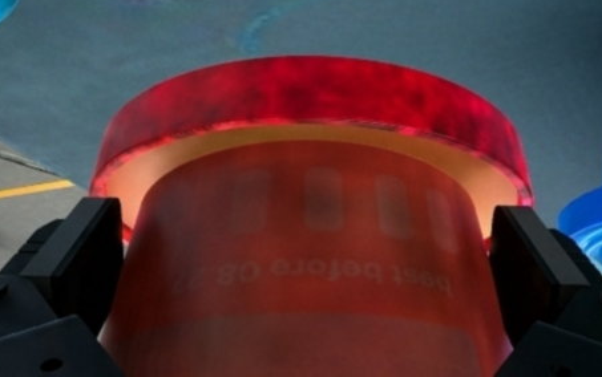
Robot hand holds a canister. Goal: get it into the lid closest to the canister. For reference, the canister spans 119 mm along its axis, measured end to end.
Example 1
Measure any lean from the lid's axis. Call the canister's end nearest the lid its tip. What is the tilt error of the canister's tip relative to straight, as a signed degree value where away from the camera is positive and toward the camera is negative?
+4°

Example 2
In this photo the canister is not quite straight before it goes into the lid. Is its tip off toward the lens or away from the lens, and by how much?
Away from the lens, 4°

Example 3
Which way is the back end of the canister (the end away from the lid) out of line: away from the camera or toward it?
Toward it

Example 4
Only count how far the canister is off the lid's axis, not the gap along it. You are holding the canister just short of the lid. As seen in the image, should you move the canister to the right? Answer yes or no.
Yes

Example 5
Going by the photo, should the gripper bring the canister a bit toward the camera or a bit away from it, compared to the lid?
A bit away from the camera, 10 mm.

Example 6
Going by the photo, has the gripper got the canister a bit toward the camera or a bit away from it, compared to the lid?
A bit toward the camera, 10 mm.
